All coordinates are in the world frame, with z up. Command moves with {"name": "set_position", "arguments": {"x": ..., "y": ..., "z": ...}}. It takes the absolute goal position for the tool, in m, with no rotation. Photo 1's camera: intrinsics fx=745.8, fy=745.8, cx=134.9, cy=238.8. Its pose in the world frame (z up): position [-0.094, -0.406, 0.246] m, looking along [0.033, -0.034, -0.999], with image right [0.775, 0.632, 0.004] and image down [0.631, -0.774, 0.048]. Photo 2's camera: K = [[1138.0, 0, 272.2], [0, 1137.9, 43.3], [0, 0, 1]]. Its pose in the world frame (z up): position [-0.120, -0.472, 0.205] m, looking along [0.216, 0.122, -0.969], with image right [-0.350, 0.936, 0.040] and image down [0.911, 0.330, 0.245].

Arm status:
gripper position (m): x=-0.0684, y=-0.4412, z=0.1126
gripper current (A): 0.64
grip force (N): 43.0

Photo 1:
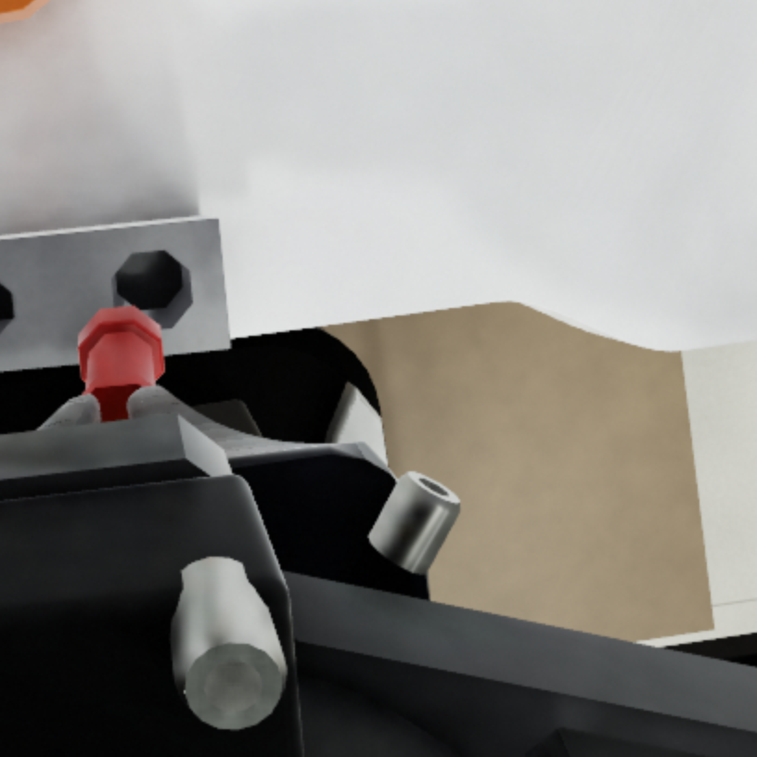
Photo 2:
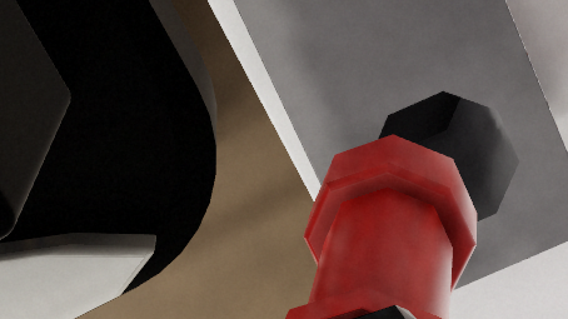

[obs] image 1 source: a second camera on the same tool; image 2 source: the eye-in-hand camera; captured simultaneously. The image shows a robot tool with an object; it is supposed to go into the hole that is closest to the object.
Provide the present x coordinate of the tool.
-0.0684 m

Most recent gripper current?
0.64 A

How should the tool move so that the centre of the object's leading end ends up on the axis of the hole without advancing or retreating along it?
{"name": "set_position", "arguments": {"x": -0.0681, "y": -0.4290, "z": 0.1126}}
